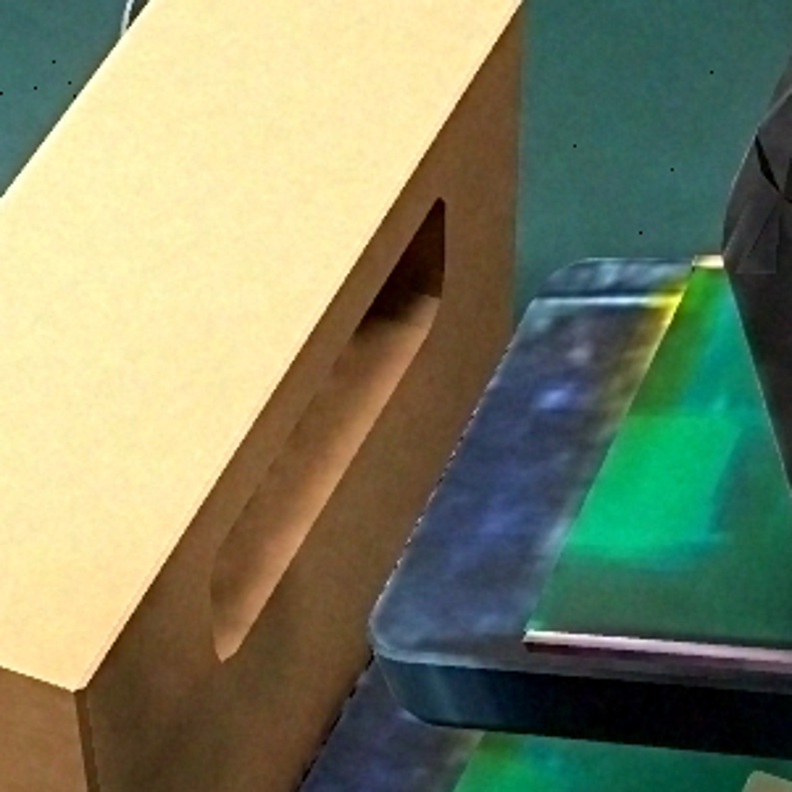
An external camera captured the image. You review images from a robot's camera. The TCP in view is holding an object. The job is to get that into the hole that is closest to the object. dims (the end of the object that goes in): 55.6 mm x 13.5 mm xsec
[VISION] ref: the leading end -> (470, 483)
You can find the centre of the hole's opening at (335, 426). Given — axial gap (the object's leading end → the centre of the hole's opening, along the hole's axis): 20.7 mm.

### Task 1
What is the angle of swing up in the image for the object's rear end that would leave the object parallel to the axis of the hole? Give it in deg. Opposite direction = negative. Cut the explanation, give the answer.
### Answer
-12.6

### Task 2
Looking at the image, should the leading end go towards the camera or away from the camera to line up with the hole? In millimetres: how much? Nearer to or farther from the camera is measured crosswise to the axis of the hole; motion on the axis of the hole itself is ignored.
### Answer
away, 18.4 mm

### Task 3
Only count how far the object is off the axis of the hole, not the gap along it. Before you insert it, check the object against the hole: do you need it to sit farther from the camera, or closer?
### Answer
Farther

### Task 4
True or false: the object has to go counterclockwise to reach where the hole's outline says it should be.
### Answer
False.

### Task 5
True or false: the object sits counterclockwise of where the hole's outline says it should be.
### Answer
True.

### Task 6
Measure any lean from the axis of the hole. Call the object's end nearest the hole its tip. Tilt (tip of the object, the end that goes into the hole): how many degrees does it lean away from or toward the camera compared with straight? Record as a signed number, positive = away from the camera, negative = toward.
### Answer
12.6°

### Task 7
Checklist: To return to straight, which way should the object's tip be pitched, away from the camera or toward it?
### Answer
The tip should be pitched 12.6° toward the camera.
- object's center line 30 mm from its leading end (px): (761, 496)
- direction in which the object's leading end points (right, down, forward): [-0.83, -0.09, 0.54]
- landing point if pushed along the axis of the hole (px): (278, 425)
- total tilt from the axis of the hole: 17.8°
